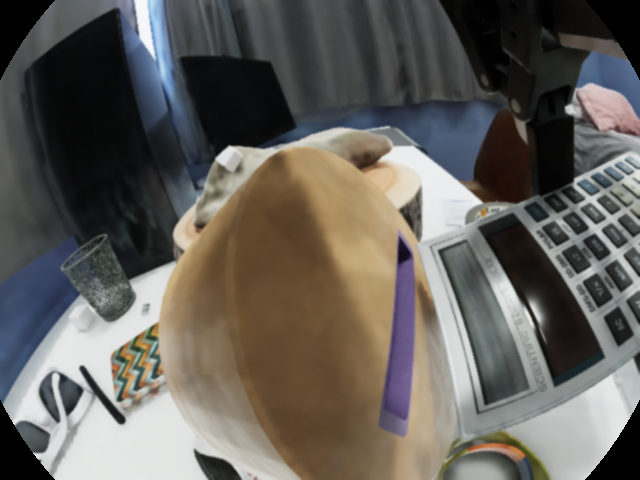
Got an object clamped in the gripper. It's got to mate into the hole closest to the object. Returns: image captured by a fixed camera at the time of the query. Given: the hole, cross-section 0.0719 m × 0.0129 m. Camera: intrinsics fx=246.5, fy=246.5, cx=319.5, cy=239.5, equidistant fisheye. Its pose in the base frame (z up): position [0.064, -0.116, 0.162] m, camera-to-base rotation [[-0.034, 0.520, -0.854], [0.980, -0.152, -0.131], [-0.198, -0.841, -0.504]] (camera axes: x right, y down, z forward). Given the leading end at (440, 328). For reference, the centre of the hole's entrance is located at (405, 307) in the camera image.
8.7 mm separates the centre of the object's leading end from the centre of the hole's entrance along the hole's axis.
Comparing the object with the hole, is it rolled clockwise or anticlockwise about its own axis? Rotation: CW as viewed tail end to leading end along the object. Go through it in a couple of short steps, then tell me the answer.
Across its leading end, its midline runs from (418, 253) to (460, 442)
Matched to the hole, that would run from (422, 264) to (459, 439)
So it's rolled about 10° anticlockwise
Answer: anticlockwise

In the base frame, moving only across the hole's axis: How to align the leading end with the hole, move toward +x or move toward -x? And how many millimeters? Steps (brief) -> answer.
Move toward the bottom of the picture ≈ -10.3 mm, along [0.80, 0.14, -0.58]
Move away from the viewer ≈ -0.8 mm, along [-0.56, 0.52, -0.65]
x: -10.3 × 0.8 + -0.8 × -0.56 = -7.8 mm
Answer: -x, 7.8 mm

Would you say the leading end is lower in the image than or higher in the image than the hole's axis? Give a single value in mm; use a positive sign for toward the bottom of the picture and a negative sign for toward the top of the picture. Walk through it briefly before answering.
Leading end at (440, 328), hole at (405, 307)
Gap along the axis ≈ 8.7 mm
Pushed straight in, it lands at (415, 336)
Its miss has a component of 31.3 px toward the bottom of the picture
Scale that way ≈ 3.04 px/mm
Offset = 31.3 / 3.04 = 10.3 mm
Answer: 10.3

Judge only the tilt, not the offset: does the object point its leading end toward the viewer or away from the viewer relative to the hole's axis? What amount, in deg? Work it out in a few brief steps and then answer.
If it were straight, the object would be seen about 75° from end-on
It's seen about 89° from end-on
Its tail end leans 89 - 75 = 14° away from the viewer, so its leading end points toward the viewer
Answer: toward, 14°

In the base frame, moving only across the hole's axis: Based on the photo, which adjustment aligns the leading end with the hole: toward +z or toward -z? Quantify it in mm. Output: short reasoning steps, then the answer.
Move toward the bottom of the picture ≈ -10.3 mm, along [0.80, 0.14, -0.58]
Move away from the viewer ≈ -0.8 mm, along [-0.56, 0.52, -0.65]
z: -10.3 × -0.58 + -0.8 × -0.65 = 6.5 mm
Answer: +z, 6.5 mm

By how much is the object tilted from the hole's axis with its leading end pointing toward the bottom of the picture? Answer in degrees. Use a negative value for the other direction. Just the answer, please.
-2

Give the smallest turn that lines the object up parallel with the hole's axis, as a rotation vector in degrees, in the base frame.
[13, 1, -7]

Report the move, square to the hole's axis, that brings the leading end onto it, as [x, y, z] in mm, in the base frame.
[-7.8, -1.8, 6.5]

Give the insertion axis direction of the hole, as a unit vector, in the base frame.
[-0.21, -0.84, -0.49]
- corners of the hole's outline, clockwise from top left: (398, 234), (413, 255), (406, 422), (382, 407)
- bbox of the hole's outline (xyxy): [382, 234, 413, 422]
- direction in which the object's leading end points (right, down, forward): [-0.87, 0.34, 0.36]
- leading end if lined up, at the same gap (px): (429, 297)
